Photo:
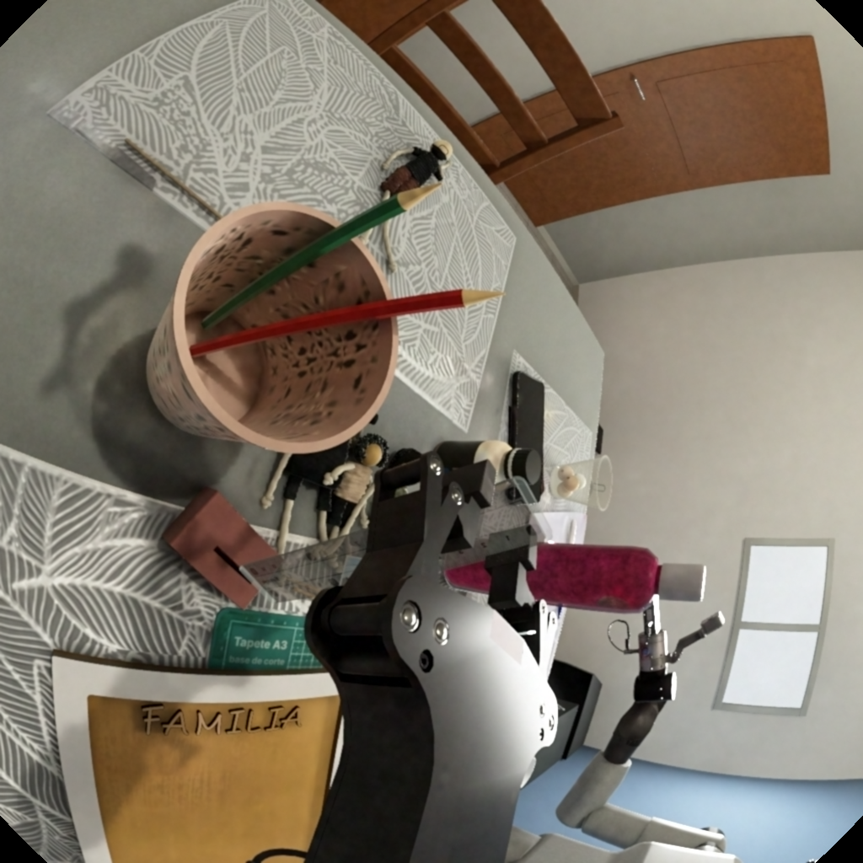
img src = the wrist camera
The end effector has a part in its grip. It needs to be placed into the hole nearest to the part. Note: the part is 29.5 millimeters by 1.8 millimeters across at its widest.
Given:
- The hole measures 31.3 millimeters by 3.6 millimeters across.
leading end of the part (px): (255,585)
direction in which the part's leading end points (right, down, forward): [-0.82, 0.37, 0.43]
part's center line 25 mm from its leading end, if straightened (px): (274,598)
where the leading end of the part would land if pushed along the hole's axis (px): (253,584)
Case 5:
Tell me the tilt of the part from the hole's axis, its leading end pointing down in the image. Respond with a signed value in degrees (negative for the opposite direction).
+21
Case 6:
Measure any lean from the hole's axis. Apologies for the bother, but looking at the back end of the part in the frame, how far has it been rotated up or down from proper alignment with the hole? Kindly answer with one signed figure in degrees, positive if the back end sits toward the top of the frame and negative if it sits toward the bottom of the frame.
+21°
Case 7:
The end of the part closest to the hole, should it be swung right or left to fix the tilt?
It should be swung right.
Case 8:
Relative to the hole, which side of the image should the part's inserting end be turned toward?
Right
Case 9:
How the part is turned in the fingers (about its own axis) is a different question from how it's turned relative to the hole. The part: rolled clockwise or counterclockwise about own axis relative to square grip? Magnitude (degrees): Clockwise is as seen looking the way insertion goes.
8° clockwise
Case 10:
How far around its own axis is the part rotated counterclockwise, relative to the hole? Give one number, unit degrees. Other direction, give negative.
-8
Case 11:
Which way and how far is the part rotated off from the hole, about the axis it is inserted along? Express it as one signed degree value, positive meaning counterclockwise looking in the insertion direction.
-8°
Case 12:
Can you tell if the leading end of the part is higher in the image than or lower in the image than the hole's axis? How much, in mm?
12.9 mm lower
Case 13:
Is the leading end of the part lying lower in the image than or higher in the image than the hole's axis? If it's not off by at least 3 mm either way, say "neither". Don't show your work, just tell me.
lower
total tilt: 25°
